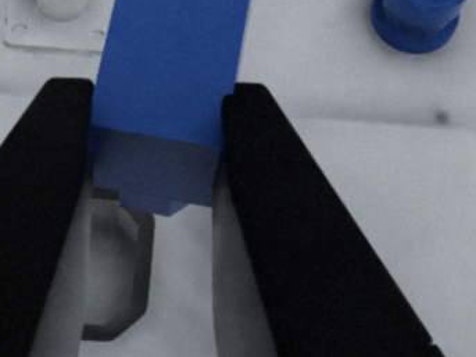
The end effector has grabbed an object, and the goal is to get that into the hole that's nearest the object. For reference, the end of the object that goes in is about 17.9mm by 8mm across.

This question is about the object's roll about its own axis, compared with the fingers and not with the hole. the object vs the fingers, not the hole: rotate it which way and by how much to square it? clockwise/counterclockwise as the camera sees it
counterclockwise, 9.8°
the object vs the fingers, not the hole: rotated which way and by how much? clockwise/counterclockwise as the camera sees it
clockwise, 9.8°
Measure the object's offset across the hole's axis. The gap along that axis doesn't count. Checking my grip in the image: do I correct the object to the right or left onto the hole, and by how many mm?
Left, 9.5 mm
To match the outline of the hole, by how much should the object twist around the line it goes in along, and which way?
Anticlockwise, 7.6°.
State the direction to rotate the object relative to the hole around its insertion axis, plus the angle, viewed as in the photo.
counterclockwise, 7.6°
